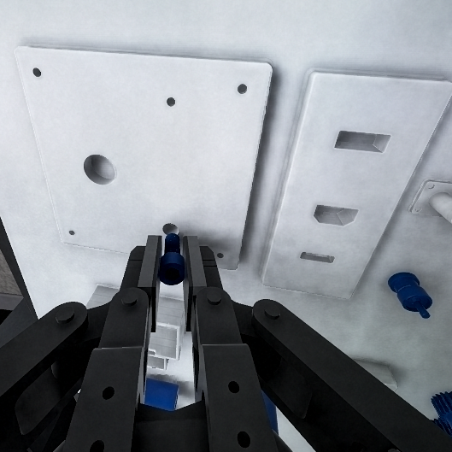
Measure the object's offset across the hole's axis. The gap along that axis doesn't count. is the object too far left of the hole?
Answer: no

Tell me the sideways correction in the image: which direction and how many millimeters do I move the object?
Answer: Left, 2.6 mm

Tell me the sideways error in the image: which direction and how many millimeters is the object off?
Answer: Right, 2.6 mm

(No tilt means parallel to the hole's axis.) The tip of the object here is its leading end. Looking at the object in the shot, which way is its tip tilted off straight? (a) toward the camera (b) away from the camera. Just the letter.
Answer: b

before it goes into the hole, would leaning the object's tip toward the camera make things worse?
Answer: no

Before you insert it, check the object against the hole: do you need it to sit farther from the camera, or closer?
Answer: Closer

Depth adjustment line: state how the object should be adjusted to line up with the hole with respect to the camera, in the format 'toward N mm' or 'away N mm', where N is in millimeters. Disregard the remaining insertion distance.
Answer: toward 1.8 mm

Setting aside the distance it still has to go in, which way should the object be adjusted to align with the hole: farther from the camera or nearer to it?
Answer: Nearer

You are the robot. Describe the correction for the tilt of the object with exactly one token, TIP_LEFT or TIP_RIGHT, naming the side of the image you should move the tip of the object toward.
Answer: TIP_RIGHT
